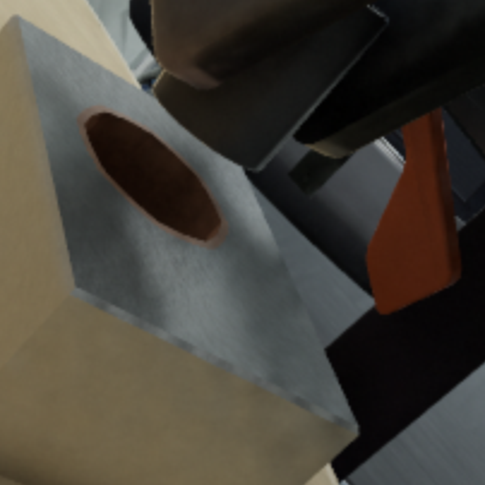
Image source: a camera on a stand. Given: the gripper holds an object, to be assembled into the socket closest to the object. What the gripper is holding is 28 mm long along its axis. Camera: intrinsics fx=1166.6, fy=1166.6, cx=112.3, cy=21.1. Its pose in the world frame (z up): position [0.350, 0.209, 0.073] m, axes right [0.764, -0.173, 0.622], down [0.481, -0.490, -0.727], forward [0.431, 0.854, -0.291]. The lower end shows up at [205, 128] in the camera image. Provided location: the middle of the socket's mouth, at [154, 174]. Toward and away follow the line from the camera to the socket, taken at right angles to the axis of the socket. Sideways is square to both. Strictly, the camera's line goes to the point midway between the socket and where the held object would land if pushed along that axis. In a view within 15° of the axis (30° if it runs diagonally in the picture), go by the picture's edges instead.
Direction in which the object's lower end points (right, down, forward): [-0.58, 0.80, 0.17]
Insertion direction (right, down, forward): [-0.62, 0.73, 0.29]
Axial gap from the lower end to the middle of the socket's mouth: 8 mm
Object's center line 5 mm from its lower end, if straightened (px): [234, 98]
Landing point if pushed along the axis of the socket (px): [159, 178]
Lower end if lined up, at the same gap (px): [200, 124]
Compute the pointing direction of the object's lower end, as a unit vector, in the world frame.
[0.01, -0.14, -0.99]
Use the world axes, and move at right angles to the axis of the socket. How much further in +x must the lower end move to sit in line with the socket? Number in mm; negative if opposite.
-1
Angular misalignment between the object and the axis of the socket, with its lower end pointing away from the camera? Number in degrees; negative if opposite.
-7
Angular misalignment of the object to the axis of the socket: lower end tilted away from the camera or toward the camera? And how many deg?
7 degrees toward
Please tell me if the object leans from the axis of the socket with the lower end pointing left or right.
Right
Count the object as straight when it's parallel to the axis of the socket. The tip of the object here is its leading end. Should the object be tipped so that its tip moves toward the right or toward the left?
Its tip should move toward the left.
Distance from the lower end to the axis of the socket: 1 mm
